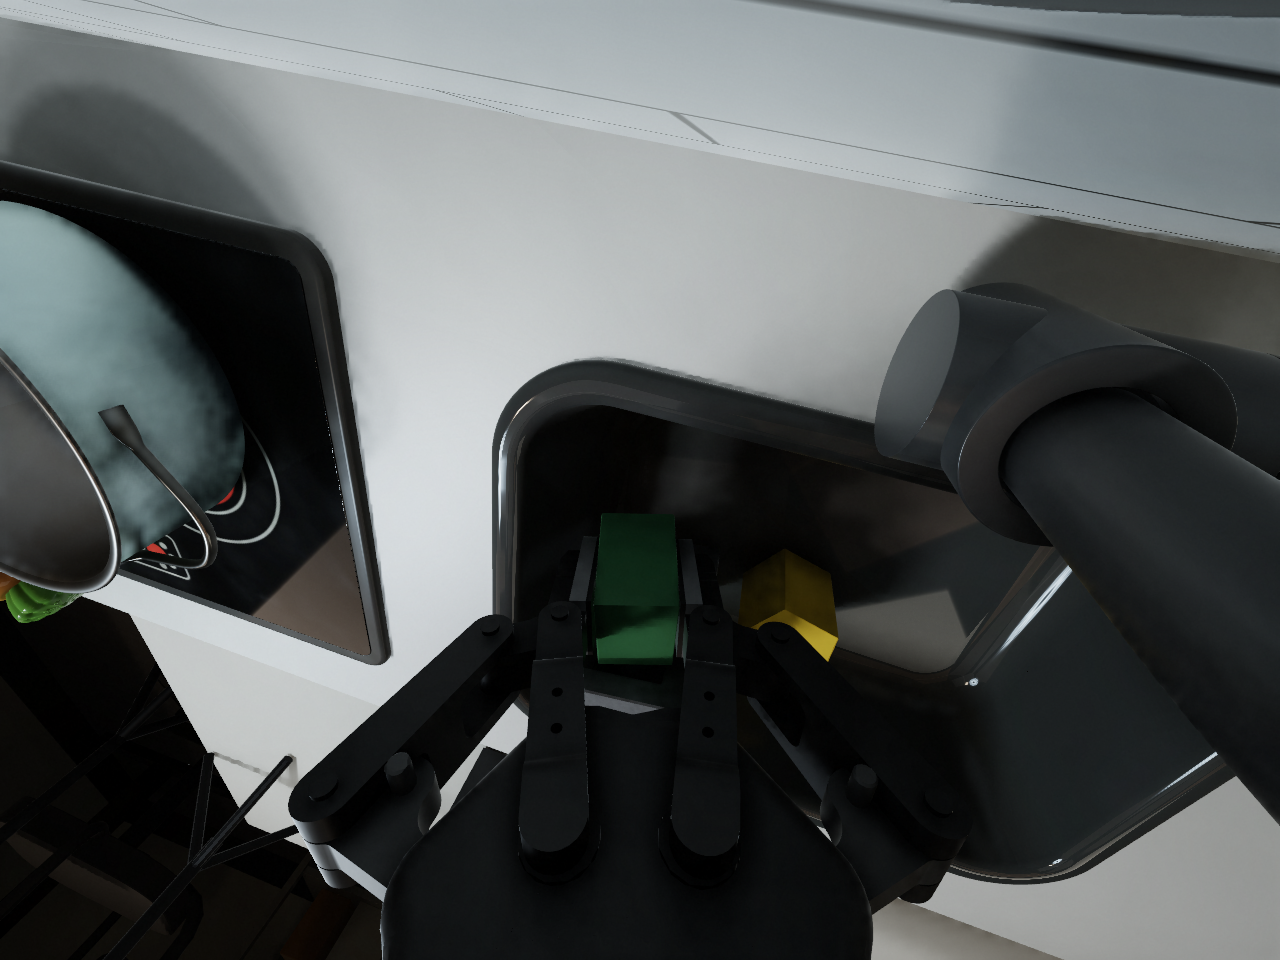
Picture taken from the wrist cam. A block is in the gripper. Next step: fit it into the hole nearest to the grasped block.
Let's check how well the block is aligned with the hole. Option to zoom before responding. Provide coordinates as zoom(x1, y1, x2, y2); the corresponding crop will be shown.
zoom(510, 530, 760, 780)
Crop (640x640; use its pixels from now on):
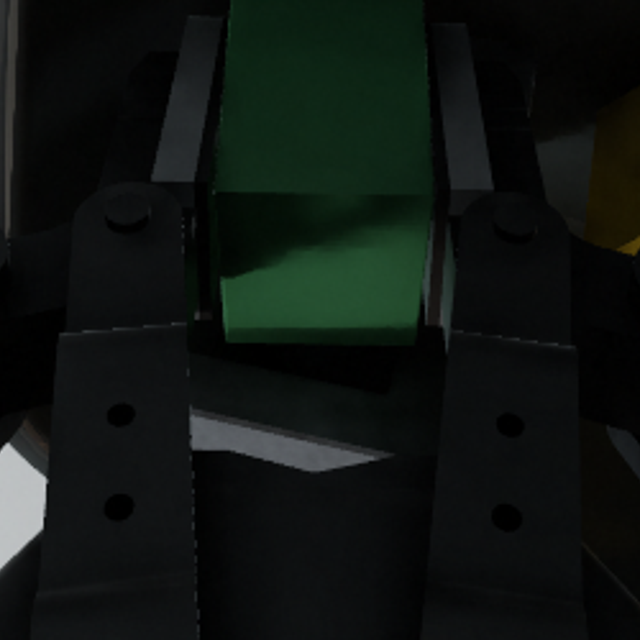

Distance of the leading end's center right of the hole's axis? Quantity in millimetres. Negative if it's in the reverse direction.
0

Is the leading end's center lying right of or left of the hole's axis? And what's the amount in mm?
0 mm

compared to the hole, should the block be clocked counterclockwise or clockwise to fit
clockwise

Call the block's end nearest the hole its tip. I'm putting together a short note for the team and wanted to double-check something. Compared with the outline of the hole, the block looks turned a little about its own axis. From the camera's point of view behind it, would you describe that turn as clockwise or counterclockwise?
Counterclockwise

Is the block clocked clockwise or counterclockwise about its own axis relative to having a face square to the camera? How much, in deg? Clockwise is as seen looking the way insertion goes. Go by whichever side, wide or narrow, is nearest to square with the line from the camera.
Counterclockwise, 0.5°

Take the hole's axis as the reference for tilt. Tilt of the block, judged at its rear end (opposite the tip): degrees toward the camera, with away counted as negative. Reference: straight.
11.8°

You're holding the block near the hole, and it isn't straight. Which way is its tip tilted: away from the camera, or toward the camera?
away

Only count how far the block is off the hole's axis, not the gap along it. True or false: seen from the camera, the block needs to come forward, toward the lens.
True

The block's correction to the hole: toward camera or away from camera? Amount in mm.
Toward camera, 2 mm.
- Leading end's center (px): (322, 222)
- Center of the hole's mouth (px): (320, 259)
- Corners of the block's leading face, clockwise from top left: (242, 114), (405, 117), (415, 347), (225, 344)
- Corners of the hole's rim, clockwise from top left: (266, 149), (437, 181), (388, 395), (183, 351)
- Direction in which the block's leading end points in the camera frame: [-0.02, 0.74, 0.67]
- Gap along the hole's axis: 6 mm
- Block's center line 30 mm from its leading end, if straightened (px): (326, 64)
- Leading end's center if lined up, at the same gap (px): (321, 231)
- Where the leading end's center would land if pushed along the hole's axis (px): (321, 249)
